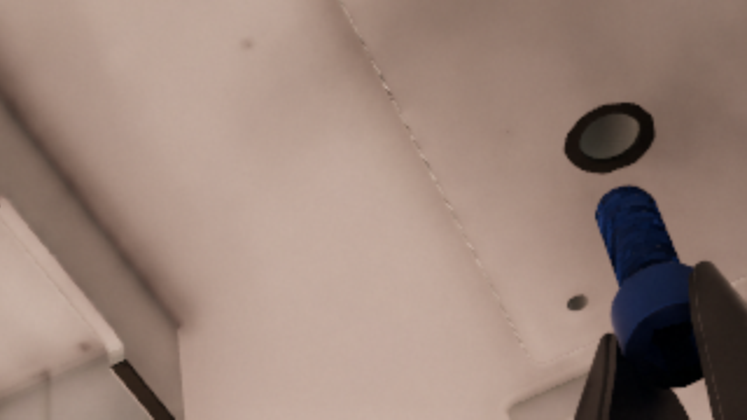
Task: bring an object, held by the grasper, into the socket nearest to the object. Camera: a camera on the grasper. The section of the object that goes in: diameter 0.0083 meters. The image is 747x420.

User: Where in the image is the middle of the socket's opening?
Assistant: (610, 138)

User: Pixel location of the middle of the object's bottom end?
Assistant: (625, 210)

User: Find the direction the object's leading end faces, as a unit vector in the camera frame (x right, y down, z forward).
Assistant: [-0.22, -0.44, 0.87]

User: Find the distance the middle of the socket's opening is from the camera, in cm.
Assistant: 21.0 cm

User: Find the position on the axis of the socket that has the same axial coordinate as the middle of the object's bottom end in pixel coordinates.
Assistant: (635, 196)

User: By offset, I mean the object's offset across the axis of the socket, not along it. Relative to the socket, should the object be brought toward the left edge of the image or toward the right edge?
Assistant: It should be brought toward the right edge.

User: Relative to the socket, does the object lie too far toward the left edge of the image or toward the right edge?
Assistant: It lies too far toward the left edge.

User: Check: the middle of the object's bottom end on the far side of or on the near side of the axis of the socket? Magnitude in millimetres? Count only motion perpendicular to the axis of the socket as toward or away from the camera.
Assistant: far side, 1.8 mm

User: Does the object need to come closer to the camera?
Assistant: Yes.

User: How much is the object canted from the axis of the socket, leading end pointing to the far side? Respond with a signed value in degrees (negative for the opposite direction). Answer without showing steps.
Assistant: 10

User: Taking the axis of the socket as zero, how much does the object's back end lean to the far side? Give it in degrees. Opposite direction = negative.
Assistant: -10

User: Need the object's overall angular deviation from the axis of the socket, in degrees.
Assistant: 10 degrees
